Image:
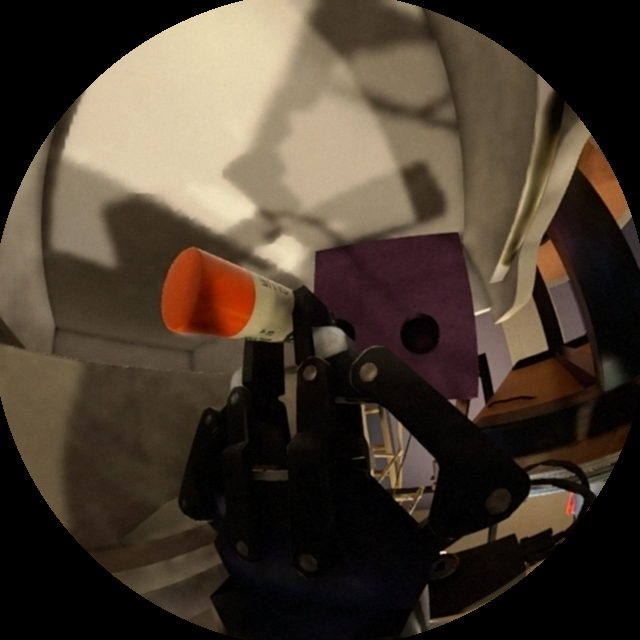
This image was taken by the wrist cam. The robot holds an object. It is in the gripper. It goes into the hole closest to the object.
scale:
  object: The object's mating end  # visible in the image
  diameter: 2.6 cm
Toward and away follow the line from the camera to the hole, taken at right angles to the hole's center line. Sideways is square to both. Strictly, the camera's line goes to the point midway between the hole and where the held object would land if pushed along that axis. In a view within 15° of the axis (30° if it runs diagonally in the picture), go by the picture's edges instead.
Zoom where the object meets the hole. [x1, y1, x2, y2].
[190, 220, 380, 410]
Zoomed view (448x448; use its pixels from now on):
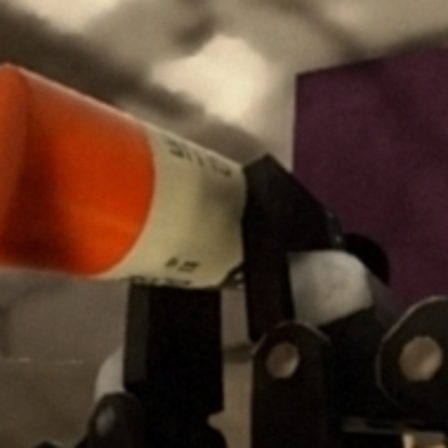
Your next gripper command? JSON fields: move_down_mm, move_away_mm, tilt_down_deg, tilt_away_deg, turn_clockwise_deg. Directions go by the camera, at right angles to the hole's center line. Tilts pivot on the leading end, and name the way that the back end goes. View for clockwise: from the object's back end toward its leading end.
{"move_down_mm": 2.3, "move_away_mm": -5.0, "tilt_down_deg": -5, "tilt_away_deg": 0, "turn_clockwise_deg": 0}
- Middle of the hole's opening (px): [346, 276]
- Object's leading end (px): [301, 246]
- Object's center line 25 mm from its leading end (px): [252, 234]
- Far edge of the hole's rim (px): [309, 259]
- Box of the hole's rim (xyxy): [305, 232, 389, 320]
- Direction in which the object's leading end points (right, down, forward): [0.44, 0.13, 0.89]
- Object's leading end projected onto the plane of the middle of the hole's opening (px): [335, 263]
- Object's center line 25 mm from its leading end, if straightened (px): [255, 224]
